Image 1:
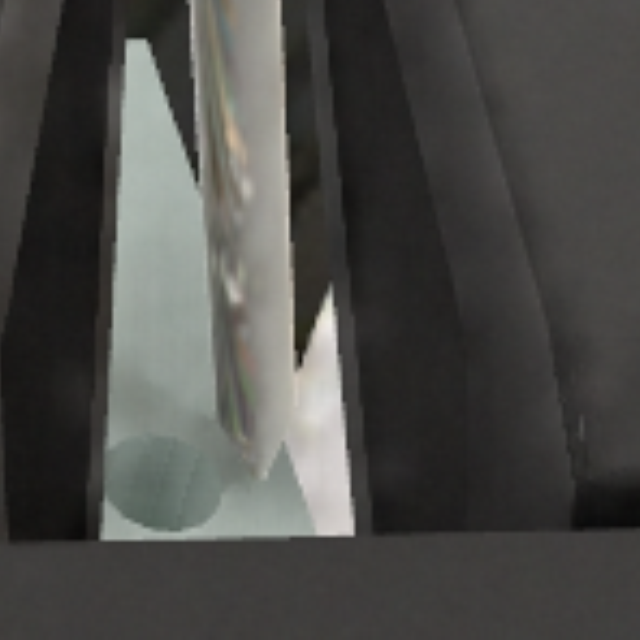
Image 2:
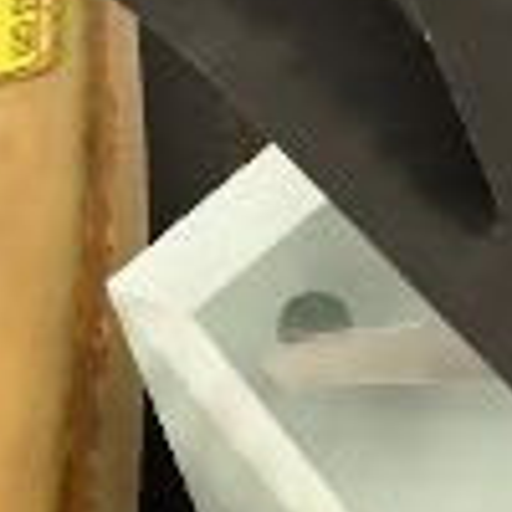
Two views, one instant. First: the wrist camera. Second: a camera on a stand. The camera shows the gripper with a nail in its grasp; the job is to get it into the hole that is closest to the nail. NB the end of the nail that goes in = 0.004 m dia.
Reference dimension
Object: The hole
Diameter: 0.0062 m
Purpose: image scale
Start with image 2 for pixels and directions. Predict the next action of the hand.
Tilt the nail's rear end 12 degrees to the left and 6 degrees toward the bottom of the picture, pivoting on its leading end. Shift the nail 4 mm to the right and 3 mm toward the top of the picture. Then guide it straight in.
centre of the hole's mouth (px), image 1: [161, 482]
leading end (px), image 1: [258, 474]
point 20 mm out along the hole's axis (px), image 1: [247, 195]
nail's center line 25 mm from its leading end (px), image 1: [240, 108]
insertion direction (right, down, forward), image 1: [-0.21, 0.78, 0.59]
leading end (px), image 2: [267, 363]
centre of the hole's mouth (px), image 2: [314, 328]
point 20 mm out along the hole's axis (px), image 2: [382, 348]
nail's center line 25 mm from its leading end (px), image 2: [422, 352]
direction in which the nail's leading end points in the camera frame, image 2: [-0.37, -0.08, 0.92]
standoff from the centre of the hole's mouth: 1 mm
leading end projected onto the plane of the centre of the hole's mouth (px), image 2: [265, 363]
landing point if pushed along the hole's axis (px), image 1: [256, 482]

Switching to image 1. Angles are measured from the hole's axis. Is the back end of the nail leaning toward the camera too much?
Yes
